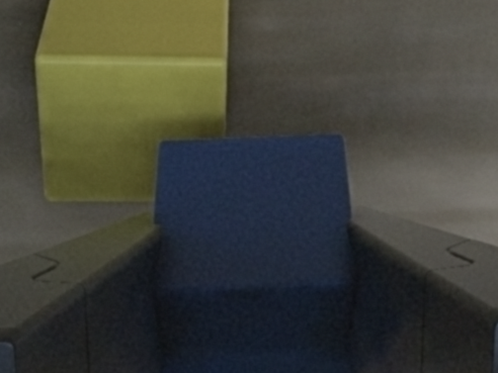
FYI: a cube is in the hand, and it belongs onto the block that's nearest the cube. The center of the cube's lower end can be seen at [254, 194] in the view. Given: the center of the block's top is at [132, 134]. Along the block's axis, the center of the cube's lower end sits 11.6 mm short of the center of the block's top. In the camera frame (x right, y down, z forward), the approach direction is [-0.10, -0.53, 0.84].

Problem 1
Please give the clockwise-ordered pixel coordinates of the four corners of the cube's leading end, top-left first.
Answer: [157, 137], [344, 131], [341, 244], [169, 252]
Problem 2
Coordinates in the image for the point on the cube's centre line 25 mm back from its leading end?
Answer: [256, 340]
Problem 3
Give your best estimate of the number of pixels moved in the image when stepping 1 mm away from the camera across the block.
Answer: 5.3
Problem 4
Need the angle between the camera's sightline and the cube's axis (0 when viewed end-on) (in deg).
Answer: 48°
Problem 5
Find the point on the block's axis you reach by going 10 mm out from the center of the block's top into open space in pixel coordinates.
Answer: [127, 178]
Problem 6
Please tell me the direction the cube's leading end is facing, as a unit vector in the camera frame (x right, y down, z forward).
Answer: [-0.10, -0.62, 0.78]
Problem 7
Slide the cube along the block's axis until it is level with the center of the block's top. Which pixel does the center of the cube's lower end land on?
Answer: [253, 143]
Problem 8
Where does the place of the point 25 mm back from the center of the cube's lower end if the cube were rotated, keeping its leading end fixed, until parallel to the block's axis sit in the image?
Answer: [255, 325]
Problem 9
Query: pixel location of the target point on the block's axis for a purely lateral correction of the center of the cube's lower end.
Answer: [126, 185]
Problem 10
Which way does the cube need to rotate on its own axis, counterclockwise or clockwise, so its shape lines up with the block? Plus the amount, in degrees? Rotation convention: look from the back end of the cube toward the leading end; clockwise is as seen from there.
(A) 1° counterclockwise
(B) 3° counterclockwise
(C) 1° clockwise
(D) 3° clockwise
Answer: D
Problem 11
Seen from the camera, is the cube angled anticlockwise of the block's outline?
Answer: Yes
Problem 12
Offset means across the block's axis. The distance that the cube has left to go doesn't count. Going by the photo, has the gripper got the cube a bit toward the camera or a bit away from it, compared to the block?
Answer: A bit away from the camera, 0.8 mm.
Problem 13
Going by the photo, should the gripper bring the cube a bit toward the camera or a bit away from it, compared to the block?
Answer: A bit toward the camera, 0.8 mm.
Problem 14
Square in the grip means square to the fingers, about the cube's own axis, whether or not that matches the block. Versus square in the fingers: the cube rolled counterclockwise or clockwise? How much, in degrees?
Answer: counterclockwise, 1°
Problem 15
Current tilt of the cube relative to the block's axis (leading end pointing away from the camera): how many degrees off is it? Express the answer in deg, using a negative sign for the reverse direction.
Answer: -7
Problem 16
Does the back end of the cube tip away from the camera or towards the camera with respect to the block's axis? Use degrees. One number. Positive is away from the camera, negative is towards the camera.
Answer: 7
